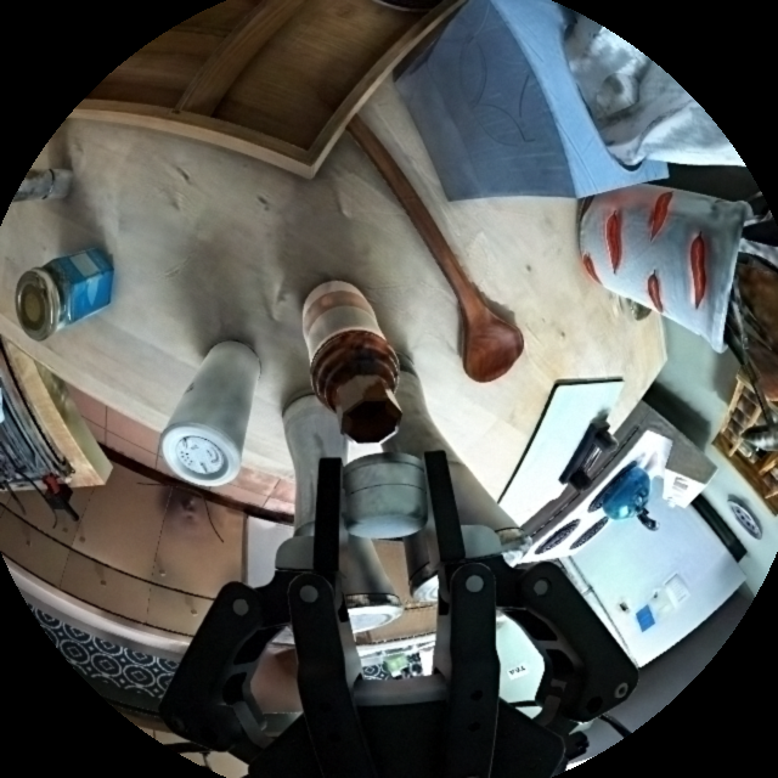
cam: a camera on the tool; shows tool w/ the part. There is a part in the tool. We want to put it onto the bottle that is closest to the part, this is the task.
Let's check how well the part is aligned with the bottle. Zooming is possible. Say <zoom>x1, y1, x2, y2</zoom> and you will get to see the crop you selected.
<zoom>260, 350, 490, 580</zoom>
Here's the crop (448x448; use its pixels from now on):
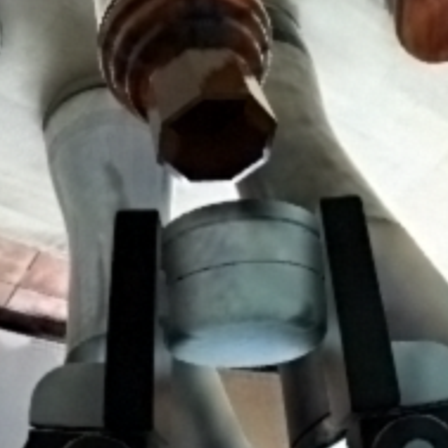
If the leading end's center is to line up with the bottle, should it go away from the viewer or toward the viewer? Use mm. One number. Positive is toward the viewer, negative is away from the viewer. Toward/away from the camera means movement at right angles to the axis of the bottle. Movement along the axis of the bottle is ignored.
8.1
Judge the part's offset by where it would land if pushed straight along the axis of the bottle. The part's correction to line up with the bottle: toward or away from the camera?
Toward
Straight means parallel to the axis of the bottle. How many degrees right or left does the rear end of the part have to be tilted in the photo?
13° right.
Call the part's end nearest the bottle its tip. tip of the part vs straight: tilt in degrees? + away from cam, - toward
-11°
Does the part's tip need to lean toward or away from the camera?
It needs to lean away from the camera.
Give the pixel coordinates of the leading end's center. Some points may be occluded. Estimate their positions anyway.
(240, 240)
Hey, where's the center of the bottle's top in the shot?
(217, 142)
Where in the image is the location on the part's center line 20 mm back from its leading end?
(247, 346)
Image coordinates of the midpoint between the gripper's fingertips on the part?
(239, 229)
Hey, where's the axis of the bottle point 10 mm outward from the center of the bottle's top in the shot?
(229, 176)
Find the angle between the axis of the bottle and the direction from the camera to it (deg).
40 deg
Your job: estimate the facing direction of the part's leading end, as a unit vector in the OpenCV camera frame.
[-0.06, -0.72, 0.69]
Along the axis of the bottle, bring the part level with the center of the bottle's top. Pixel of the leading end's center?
(219, 174)
